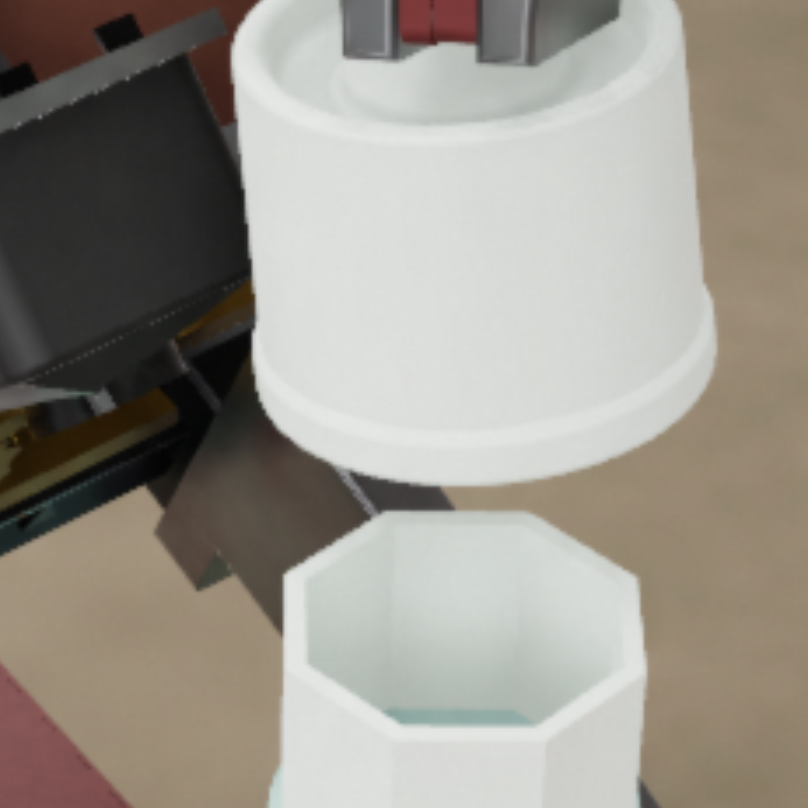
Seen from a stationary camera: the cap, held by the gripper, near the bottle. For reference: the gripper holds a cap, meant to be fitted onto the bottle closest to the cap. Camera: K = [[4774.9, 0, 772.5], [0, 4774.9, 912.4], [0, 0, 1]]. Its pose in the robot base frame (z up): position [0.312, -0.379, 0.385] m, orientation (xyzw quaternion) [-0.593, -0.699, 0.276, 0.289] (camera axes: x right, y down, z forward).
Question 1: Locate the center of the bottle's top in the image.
[463, 622]

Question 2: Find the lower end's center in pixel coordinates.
[487, 377]

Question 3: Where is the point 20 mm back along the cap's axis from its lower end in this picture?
[464, 113]

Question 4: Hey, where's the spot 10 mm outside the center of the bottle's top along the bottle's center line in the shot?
[468, 505]

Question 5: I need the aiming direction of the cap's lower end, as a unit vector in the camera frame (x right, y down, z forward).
[0.04, 0.80, 0.60]

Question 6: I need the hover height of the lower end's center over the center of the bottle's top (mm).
11 mm

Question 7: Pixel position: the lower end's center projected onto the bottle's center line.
[468, 497]

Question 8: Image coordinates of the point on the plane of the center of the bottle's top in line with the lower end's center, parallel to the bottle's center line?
[482, 501]

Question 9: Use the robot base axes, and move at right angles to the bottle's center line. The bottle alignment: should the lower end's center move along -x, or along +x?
+x

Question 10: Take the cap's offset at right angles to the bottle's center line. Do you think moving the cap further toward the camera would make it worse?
No

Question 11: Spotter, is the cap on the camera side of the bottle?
No

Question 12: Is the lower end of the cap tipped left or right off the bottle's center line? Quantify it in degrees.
right, 7°

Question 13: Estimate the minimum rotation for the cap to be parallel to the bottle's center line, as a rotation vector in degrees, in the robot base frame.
[-7, 5, 0]

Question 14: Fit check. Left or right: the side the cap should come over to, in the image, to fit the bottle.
Left

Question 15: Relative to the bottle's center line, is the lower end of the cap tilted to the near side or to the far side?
near side

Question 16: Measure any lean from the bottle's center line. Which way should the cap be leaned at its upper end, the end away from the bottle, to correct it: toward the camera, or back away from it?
Toward the camera

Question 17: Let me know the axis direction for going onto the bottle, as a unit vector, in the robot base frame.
[0.00, 0.00, -1.00]

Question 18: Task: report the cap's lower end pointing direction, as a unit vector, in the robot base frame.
[0.09, 0.13, -0.99]
